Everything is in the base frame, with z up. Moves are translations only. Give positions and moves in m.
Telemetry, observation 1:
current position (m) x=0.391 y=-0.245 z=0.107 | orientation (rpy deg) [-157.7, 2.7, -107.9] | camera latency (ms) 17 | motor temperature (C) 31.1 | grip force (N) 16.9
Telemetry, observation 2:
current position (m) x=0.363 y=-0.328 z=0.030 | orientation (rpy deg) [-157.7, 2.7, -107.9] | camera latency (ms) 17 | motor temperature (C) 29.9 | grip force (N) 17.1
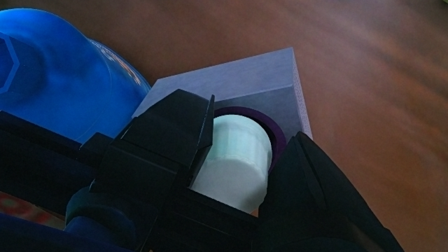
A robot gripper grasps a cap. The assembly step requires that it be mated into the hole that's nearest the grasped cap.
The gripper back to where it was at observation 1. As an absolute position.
x=0.391 y=-0.245 z=0.107
